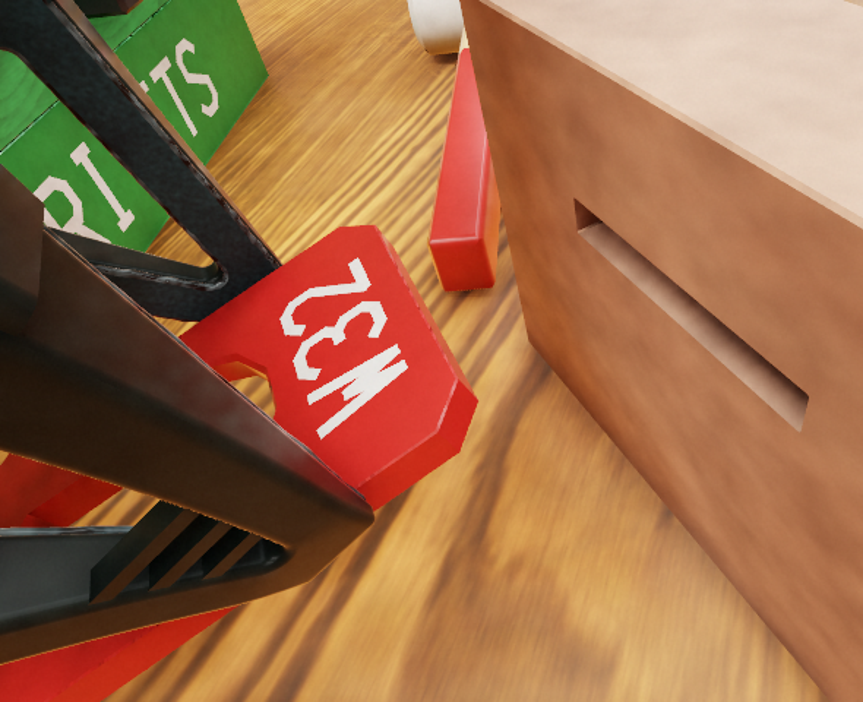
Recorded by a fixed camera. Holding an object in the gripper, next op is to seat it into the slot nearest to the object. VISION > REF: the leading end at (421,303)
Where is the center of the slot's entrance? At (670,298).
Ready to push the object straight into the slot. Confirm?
No. Tilt the object's back end 9° up in the image and 15° closer to the camera, pivoting on its leading end. Shift the object 16.6 mm down in the image and 18.9 mm closer to the camera. Then slide it straight in.

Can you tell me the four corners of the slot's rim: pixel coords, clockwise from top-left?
(573,196), (809,395), (800,433), (577,232)

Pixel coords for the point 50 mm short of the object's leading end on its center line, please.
(171,475)

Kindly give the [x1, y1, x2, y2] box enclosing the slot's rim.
[573, 196, 809, 433]

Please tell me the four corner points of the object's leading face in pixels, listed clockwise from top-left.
(372,219), (392,244), (483,408), (461,384)

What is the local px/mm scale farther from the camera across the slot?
3.0

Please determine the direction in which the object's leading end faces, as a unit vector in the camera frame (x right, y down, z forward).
[0.82, -0.57, 0.02]

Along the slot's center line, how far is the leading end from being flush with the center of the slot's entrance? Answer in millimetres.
32.5 mm

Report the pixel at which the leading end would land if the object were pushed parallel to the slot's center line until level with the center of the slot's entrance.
(585,229)

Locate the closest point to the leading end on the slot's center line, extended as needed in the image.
(486,392)

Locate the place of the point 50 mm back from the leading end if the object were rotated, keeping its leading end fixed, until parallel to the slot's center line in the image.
(108,445)
